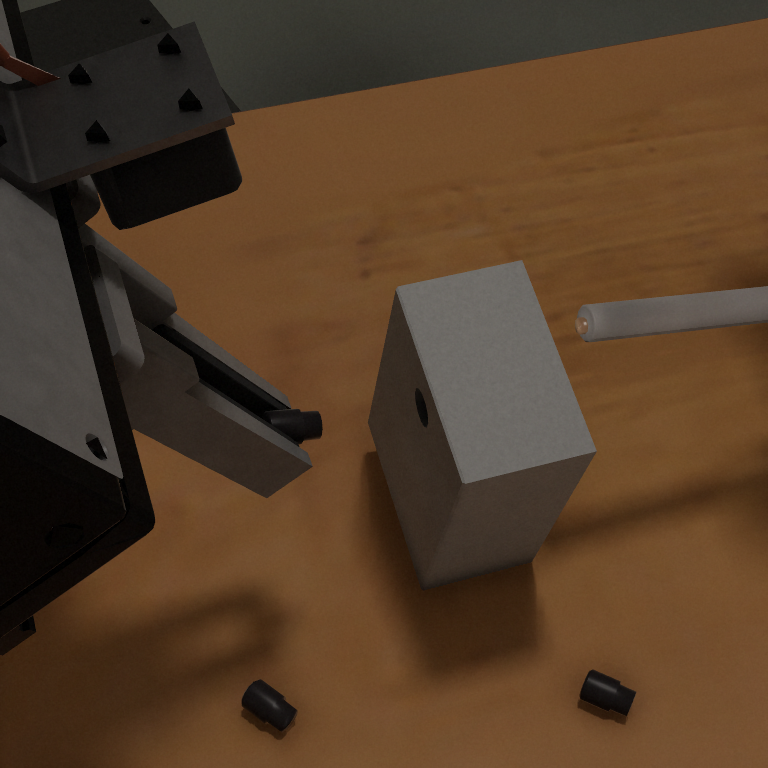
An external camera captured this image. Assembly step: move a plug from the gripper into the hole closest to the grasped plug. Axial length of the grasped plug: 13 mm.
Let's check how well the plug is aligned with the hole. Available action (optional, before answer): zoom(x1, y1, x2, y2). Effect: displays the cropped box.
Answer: zoom(230, 260, 480, 510)
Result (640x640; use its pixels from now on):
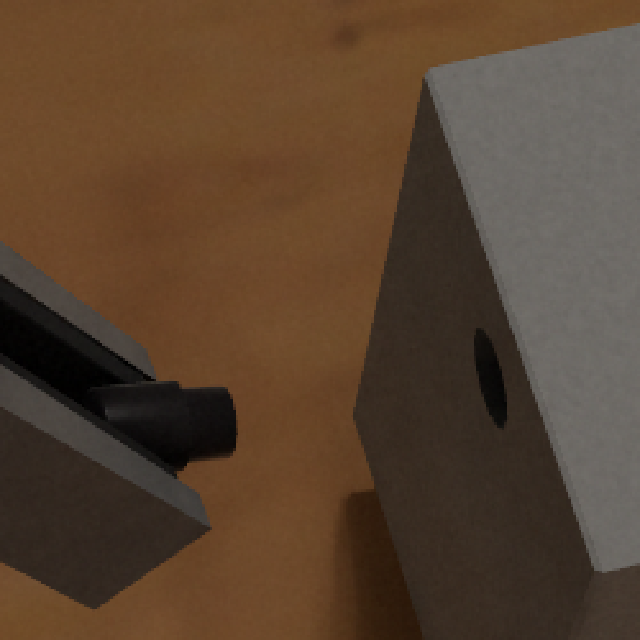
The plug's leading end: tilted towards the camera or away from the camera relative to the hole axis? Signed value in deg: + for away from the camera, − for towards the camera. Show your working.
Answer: If it were straight, the plug would be seen about 81° from end-on
It's seen about 71° from end-on
Its back end leans 81 - 71 = 10° towards the camera, so its leading end points away from the camera
Final answer: 10
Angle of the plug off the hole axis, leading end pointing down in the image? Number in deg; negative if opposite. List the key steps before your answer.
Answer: Leading end at (224, 421)
10 mm back along its center line: (117, 431)
If it were straight, that would be at (115, 447)
The difference has a component of 15.3 px up in the image
At about 11.37 px/mm, that's 15.3 / 11.37 = 1.3 mm
Its back end leans asin(1.3 / 10) = 7° that way, so its leading end points down in the image
Final answer: 7
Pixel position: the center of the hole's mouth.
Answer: (490, 378)
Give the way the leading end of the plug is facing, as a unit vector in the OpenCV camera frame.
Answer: [0.93, -0.07, 0.37]
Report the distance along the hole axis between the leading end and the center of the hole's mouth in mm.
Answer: 24.7 mm
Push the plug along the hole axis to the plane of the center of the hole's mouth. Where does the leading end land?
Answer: (488, 360)
